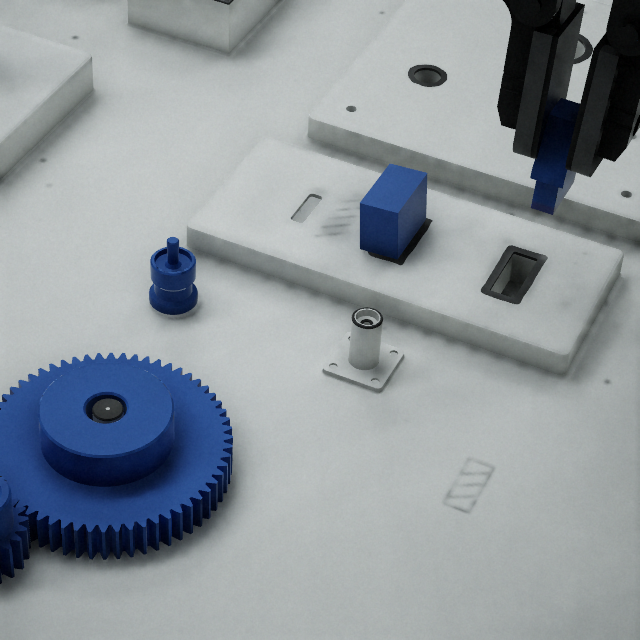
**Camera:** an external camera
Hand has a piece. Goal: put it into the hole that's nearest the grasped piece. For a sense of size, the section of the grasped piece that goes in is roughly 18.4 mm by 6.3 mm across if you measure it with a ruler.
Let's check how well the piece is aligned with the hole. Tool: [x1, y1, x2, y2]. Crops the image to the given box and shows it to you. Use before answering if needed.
[370, 50, 640, 320]
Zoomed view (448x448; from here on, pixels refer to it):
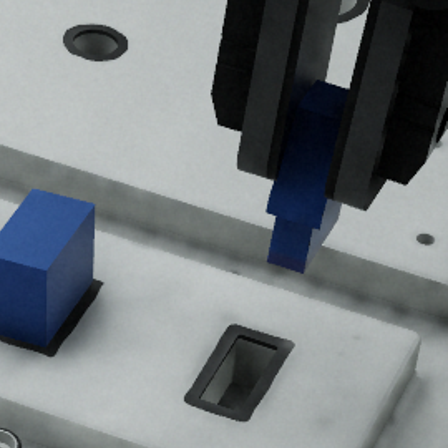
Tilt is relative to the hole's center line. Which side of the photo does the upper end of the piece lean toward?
The right.
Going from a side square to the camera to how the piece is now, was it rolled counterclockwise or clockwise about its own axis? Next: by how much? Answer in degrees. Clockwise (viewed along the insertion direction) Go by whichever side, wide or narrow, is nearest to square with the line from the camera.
clockwise, 12°
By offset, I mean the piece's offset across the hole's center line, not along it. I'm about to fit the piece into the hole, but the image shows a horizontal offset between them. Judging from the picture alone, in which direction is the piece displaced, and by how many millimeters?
Right, 6.9 mm.
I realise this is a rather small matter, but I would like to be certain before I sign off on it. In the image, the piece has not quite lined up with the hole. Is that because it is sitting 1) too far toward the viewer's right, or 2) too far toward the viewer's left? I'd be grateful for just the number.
1
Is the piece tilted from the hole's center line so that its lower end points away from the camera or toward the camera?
toward
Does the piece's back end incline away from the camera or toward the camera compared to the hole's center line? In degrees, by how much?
away, 4°
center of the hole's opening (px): (238, 372)
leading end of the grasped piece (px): (303, 240)
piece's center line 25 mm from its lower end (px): (330, 109)
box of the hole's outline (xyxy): [197, 333, 279, 412]
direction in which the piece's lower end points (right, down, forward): [-0.09, 0.78, 0.62]
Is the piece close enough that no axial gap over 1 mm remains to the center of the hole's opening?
no
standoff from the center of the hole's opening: 29.0 mm
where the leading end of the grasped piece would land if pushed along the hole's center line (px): (280, 375)
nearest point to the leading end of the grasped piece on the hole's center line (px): (260, 236)
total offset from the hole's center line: 7.0 mm
